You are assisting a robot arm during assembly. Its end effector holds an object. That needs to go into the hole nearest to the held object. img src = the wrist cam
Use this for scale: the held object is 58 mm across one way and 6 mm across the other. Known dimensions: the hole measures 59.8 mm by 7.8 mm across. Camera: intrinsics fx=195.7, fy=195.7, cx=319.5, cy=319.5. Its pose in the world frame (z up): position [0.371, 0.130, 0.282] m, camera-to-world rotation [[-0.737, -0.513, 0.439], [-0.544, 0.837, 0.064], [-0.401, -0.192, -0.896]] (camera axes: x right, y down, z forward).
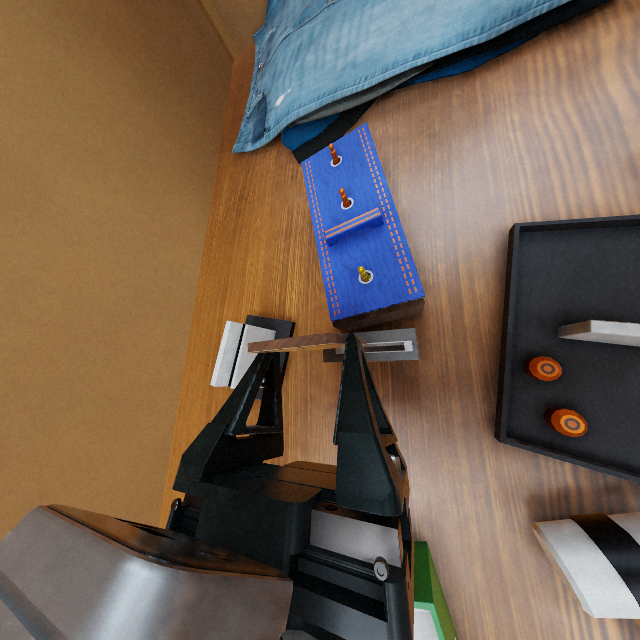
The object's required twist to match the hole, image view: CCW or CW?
CW
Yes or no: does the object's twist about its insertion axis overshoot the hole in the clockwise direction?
No
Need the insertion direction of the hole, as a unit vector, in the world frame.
[0.00, 0.00, -1.00]
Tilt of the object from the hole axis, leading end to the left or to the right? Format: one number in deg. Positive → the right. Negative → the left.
-1
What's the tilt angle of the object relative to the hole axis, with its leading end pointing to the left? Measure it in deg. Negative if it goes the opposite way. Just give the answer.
+1
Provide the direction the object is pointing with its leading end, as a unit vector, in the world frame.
[0.06, -0.05, -1.00]
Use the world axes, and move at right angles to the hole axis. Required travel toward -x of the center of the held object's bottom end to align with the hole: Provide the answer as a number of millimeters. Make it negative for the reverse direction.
+28.2
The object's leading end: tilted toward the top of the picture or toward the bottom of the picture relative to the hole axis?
up
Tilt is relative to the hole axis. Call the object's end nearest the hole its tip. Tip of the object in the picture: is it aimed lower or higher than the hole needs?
higher
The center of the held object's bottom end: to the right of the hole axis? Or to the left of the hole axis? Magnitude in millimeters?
left, 32.2 mm
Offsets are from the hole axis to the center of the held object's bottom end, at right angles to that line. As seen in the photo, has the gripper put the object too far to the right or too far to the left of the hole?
It has put it too far to the left.
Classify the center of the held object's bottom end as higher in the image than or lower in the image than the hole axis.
higher
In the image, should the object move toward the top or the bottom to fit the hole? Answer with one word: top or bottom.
bottom
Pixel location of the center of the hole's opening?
[371, 347]
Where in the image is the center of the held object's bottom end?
[338, 344]
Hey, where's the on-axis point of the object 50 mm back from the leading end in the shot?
[319, 344]
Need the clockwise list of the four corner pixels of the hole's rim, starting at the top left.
[341, 345], [404, 341], [405, 350], [341, 353]
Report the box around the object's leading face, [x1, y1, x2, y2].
[314, 339, 364, 350]
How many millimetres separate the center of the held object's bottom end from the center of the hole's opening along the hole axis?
Hard to tell from nearly end-on: roughly 0 to 10 mm. A side view would settle it.
